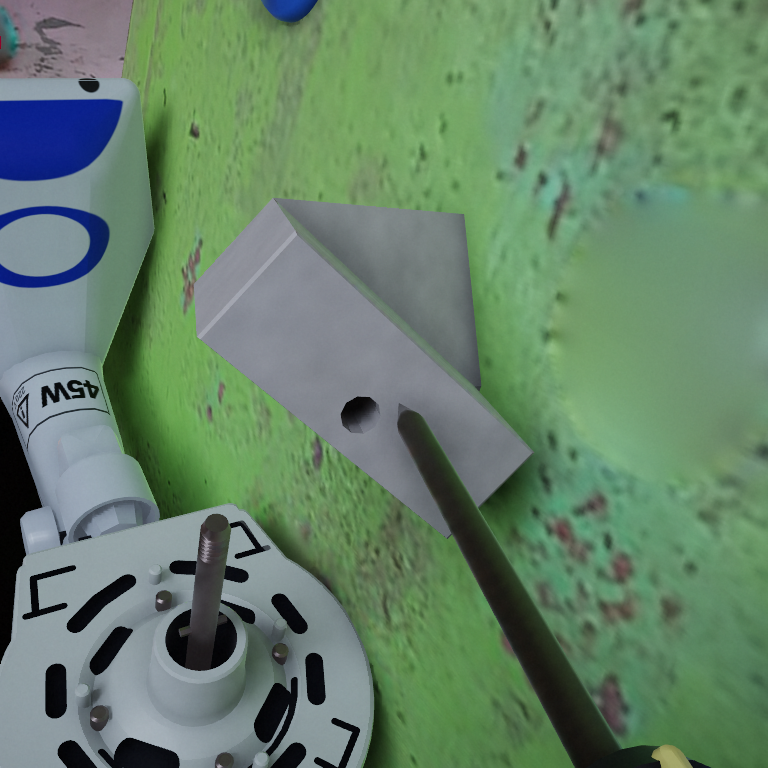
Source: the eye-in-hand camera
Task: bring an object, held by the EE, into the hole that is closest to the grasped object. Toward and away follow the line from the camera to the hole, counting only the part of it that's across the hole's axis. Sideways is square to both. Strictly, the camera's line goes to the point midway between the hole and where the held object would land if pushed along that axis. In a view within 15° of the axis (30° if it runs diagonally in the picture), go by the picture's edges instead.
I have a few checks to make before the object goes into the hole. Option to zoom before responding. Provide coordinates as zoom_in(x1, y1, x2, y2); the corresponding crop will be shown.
zoom_in(300, 330, 460, 490)
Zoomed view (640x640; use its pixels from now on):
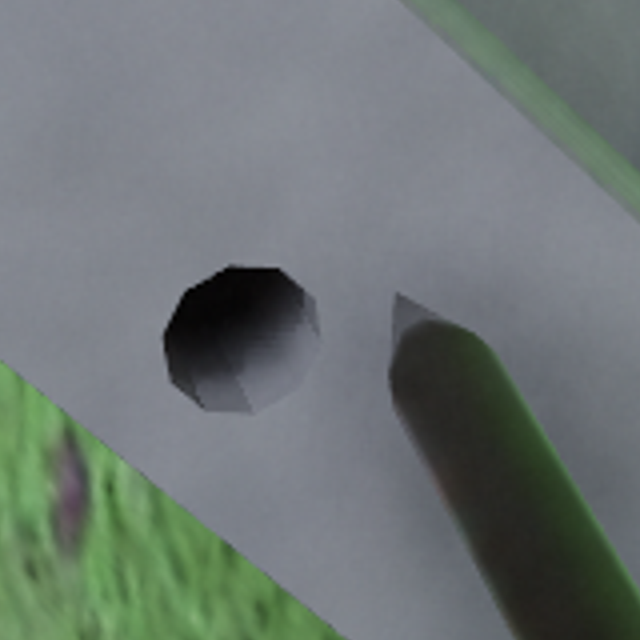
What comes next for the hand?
Tilt the object's rear end 5° nearer to the camera, pivoting on its leading end. Move the object 8.4 mm to the left. Then push it straight in.
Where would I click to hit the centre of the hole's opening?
(242,340)
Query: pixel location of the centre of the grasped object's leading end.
(394,291)
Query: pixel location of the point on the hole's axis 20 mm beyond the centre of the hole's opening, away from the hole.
(322,497)
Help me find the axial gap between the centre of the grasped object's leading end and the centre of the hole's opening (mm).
4.7 mm
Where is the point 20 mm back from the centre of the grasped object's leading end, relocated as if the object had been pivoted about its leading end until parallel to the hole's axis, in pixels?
(494,446)
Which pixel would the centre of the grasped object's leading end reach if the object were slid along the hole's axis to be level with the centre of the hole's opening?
(374,260)
